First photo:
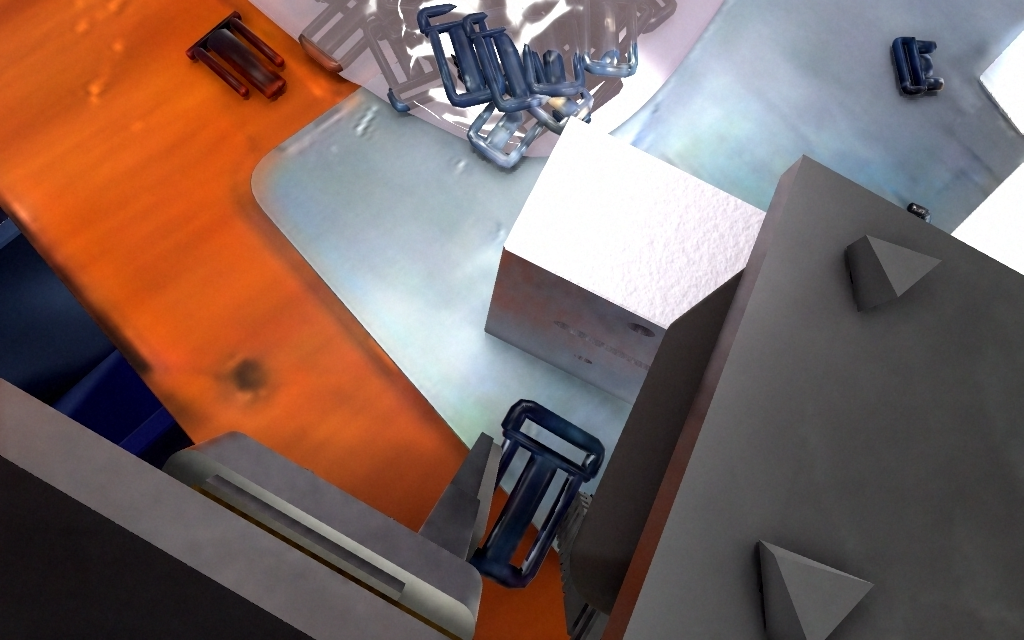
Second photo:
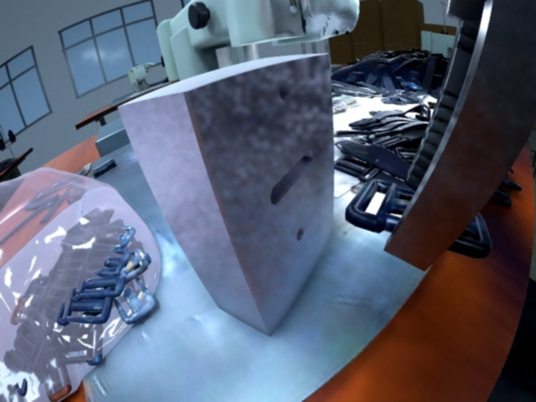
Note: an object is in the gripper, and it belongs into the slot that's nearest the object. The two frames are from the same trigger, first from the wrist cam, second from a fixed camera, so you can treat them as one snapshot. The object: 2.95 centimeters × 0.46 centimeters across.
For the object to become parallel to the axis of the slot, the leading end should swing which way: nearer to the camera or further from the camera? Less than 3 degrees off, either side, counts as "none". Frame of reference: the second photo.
none

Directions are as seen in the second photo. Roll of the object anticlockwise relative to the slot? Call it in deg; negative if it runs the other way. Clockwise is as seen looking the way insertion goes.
-11.0

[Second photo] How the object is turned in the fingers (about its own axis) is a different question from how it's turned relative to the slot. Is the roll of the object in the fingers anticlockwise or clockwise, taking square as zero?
Clockwise

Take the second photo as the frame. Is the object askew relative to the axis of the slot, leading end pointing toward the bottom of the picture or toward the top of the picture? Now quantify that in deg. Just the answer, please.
Up, 2.3 degrees

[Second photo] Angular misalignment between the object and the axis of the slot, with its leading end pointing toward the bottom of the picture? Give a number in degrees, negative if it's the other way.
-2.3

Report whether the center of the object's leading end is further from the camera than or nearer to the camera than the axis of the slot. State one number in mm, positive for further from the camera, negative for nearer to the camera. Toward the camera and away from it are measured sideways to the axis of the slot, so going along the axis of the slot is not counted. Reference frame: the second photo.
0.4
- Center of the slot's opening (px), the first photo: (606, 347)
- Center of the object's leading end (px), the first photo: (565, 419)
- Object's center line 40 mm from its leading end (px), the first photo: (491, 561)
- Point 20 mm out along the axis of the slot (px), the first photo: (575, 415)
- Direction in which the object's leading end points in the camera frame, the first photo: [0.49, -0.85, 0.19]
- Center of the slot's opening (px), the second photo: (294, 174)
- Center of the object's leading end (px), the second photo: (356, 196)
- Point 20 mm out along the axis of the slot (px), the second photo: (351, 185)
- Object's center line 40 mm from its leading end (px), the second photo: (477, 232)
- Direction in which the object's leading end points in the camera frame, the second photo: [-0.81, -0.26, 0.53]
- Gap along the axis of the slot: 22.0 mm
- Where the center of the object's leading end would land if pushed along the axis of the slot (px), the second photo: (293, 182)
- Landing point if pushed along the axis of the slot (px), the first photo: (599, 346)
